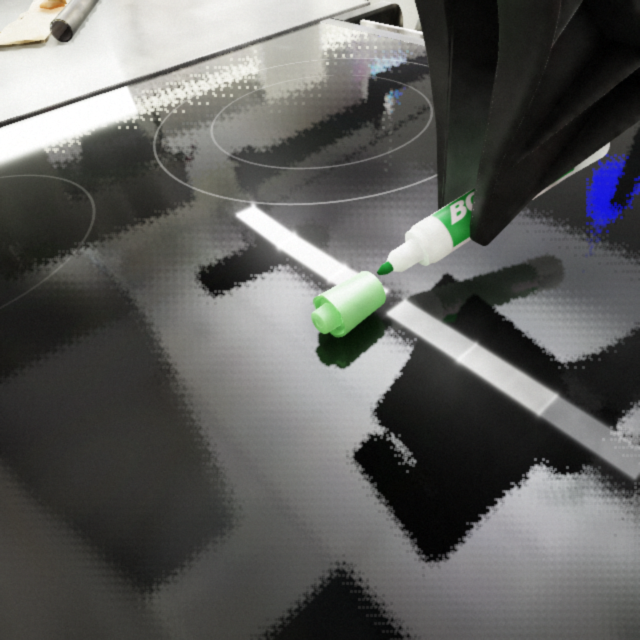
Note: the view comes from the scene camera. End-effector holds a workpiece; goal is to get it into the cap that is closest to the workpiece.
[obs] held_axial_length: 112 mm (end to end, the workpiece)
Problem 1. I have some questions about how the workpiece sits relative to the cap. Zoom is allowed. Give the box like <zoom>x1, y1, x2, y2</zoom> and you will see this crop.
<zoom>310, 200, 430, 320</zoom>
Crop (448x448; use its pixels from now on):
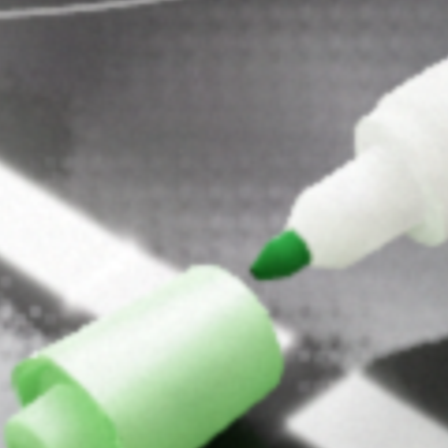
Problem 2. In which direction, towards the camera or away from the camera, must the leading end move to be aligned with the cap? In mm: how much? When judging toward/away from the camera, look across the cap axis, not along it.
3.6 mm away
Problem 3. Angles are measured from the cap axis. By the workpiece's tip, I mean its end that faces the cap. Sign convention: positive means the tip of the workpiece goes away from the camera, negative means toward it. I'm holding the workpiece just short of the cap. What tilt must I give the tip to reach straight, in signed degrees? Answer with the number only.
-16
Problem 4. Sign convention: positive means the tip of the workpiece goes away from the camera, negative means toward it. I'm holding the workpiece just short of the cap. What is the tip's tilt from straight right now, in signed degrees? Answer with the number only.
16
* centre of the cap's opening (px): [230, 329]
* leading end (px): [254, 275]
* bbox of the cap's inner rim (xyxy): [185, 270, 277, 387]
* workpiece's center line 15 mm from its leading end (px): [367, 202]
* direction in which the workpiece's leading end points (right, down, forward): [-0.83, 0.53, -0.15]
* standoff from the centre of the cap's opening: 3.9 mm
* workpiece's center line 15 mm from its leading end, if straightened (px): [351, 211]
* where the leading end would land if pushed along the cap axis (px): [227, 292]
